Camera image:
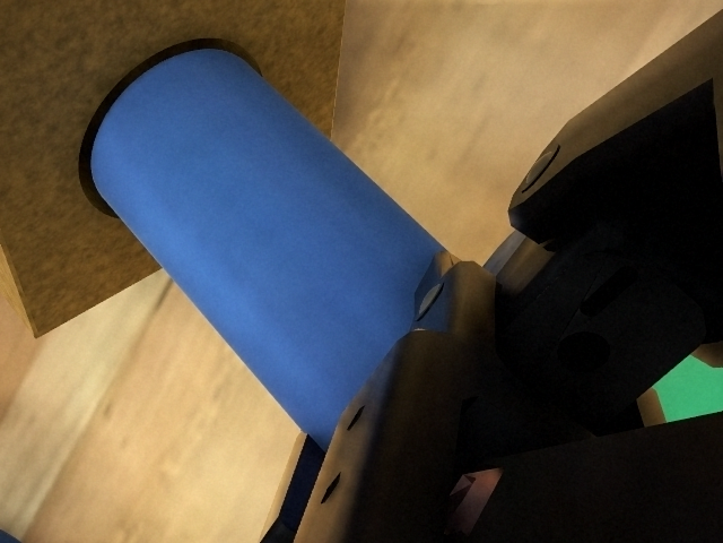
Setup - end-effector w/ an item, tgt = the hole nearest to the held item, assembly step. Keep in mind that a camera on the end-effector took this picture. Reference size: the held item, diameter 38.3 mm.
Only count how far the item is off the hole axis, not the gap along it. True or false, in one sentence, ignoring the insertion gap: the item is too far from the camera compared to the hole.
False, it is not too far from the camera.
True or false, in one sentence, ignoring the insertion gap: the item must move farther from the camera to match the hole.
True, it must move farther from the camera.
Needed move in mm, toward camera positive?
-4 mm
